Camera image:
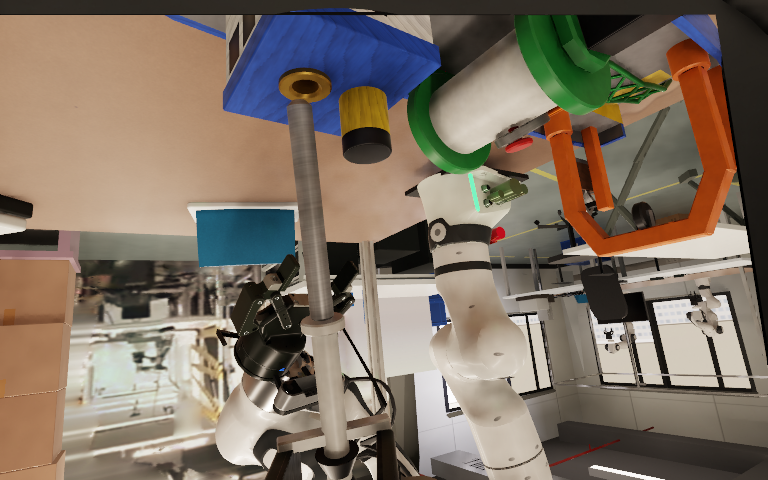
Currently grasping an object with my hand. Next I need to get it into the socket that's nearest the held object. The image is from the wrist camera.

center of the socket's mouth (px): (305, 89)
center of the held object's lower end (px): (298, 100)
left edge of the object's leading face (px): (286, 101)
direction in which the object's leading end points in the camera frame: [-0.09, -0.99, -0.13]
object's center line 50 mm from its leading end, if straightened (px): (306, 253)
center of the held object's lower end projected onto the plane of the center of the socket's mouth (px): (297, 87)

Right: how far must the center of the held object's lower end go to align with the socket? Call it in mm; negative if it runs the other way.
2.4

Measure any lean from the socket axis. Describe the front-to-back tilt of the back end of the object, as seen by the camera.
Leaning away from the camera

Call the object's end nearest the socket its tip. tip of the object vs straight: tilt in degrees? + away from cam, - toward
-20°

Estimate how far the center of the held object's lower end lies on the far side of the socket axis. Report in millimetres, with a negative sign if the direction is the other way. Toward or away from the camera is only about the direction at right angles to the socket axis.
-0.7
